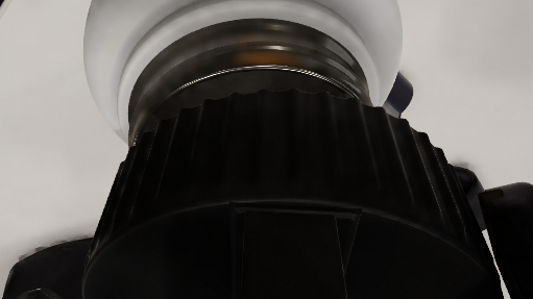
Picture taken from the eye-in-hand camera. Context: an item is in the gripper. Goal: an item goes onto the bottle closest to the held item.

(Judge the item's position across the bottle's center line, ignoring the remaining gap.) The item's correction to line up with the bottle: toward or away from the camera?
Away
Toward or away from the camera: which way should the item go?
Away from the camera
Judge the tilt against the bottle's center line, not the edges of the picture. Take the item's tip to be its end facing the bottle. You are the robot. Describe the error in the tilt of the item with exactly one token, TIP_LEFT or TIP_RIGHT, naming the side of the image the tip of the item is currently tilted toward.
TIP_RIGHT
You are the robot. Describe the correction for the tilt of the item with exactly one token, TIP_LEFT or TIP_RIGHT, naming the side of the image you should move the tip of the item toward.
TIP_LEFT
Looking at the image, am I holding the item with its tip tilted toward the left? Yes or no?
No
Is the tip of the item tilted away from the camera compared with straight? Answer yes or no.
yes
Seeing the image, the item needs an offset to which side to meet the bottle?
The left
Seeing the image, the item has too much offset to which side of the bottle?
The right
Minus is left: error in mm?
4 mm
